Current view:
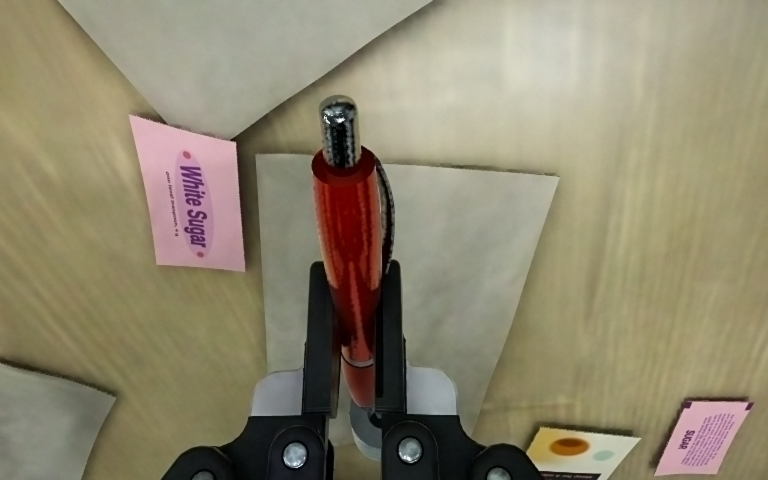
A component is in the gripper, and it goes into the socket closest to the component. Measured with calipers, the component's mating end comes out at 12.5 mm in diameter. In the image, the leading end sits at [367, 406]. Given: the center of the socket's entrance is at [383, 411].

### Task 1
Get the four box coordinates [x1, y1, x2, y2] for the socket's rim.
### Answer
[367, 394, 400, 428]

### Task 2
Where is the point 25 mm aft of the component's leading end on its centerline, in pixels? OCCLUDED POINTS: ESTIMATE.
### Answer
[365, 382]

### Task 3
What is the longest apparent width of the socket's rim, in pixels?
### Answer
34

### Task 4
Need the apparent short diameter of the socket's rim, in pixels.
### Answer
33

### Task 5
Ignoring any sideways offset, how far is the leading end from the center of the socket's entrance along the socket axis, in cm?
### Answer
Hard to tell when looking along the axis: about 0.1 to 2.2 cm. A look from the side would help.

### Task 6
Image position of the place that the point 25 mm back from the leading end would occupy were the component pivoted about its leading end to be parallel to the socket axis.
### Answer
[366, 390]

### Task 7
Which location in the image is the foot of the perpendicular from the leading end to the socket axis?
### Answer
[384, 404]

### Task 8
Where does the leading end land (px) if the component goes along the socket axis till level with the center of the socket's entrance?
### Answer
[368, 413]

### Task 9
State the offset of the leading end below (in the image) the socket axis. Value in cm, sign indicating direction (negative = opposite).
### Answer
0.1

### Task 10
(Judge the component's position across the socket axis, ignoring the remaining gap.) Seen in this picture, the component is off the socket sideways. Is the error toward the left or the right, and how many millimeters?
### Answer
Toward the left, 6 mm

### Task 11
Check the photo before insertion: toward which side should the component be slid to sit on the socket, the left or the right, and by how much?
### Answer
The right, 6 mm

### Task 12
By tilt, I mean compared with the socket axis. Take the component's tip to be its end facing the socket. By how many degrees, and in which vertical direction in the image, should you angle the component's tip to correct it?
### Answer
6° up

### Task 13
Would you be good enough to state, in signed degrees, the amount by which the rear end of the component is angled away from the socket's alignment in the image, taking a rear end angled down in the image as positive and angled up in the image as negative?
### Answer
-6°
